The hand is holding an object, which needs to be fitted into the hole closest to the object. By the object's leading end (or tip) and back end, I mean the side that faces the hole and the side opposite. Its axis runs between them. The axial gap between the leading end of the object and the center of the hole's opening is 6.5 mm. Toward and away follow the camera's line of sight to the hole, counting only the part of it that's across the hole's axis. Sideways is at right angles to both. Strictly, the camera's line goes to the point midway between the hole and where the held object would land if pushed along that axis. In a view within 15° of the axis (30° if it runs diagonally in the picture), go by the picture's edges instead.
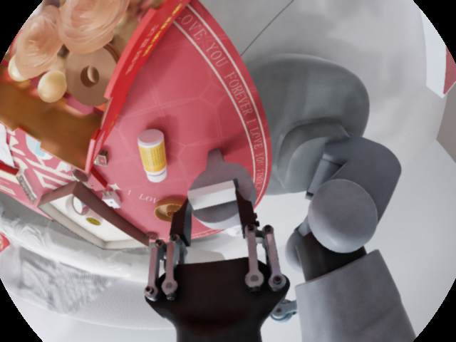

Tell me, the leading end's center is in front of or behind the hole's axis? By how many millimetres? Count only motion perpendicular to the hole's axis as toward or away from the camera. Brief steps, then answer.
Leading end at (214, 201), hole at (217, 189)
Gap along the axis ≈ 6.5 mm
Pushed straight in, it lands at (216, 204)
Its miss has a component of 10.8 px toward the viewer
Scale that way ≈ 0.65 px/mm
Offset = 10.8 / 0.65 = 16.6 mm
Answer: 16.6 mm in front

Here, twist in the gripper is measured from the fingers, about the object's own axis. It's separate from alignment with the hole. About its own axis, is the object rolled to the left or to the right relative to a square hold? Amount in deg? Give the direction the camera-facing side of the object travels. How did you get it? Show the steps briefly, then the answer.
Across its leading end, its midline runs from (193, 206) to (235, 196)
Square in the fingers, that would run from (193, 204) to (236, 197)
So it's rolled about 6° to the right
Answer: 6° right

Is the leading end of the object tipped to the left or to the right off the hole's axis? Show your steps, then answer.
Leading end at (214, 201)
20 mm back along its center line: (211, 190)
If it were straight, that would be at (206, 192)
The difference has a component of 4.5 px to the right
At about 0.95 px/mm, that's 4.5 / 0.95 = 4.7 mm
Its back end leans asin(4.7 / 20) = 14° that way, so its leading end points to the left
Answer: left

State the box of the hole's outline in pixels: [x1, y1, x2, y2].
[198, 177, 239, 200]

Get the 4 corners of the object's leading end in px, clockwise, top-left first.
(193, 202), (234, 192), (237, 199), (193, 210)

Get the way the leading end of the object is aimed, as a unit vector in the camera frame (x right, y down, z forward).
[0.12, 0.69, 0.71]

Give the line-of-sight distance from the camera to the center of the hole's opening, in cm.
21.3 cm

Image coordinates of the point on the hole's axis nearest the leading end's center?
(215, 186)
